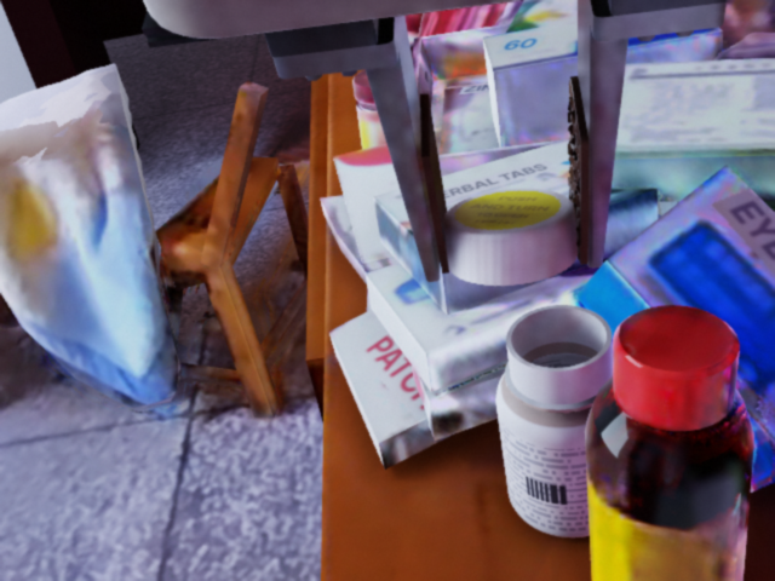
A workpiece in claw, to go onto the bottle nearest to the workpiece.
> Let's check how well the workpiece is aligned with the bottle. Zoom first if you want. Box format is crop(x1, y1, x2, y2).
crop(370, 200, 660, 490)
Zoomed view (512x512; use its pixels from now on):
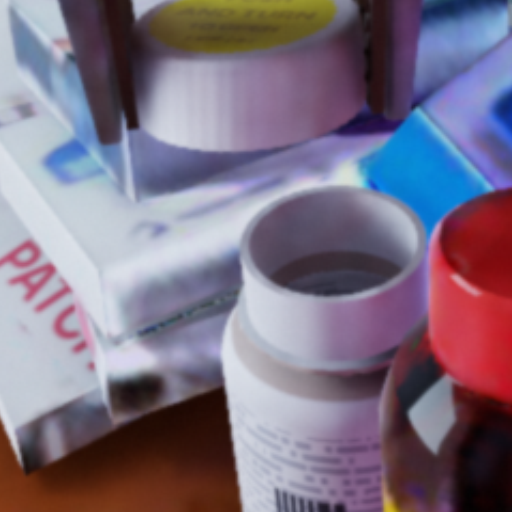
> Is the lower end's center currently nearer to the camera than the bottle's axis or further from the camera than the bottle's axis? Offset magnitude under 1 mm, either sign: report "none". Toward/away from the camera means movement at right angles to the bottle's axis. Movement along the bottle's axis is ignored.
further
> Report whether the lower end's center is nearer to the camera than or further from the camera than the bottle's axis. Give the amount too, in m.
0.0066 m further
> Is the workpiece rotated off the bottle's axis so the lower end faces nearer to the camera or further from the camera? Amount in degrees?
11 degrees nearer
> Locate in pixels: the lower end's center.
(250, 102)
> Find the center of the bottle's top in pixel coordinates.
(332, 241)
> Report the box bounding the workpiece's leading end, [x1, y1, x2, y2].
[136, 57, 367, 152]
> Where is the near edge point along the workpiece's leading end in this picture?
(253, 151)
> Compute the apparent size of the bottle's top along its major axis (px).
185
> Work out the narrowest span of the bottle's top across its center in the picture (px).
115
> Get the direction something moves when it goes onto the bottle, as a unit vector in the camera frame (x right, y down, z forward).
[0.17, 0.80, 0.58]
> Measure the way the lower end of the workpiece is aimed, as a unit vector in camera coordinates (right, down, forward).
[0.14, 0.90, 0.42]
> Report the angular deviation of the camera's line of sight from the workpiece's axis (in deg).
66
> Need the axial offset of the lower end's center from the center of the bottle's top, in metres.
0.0254
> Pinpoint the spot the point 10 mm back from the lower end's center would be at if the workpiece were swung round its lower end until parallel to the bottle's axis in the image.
(244, 51)
